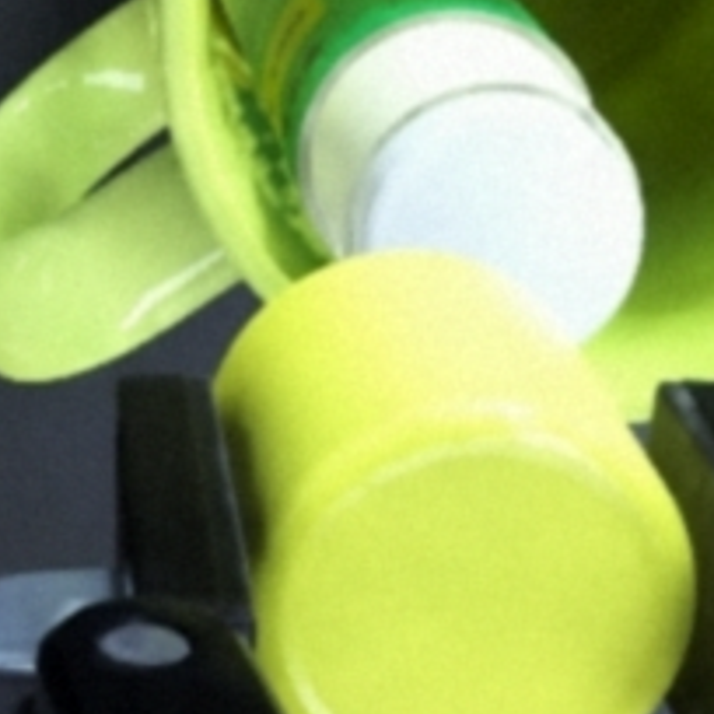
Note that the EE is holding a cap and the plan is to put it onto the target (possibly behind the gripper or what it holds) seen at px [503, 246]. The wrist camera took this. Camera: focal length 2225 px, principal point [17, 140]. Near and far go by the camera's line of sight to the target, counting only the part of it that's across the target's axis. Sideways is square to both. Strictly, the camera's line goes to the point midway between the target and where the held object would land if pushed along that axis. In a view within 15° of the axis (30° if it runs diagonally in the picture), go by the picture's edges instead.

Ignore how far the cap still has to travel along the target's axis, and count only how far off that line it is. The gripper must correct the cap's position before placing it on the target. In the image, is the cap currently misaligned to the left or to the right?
To the left
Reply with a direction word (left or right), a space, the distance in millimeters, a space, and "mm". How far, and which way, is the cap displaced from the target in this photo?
left 14.5 mm
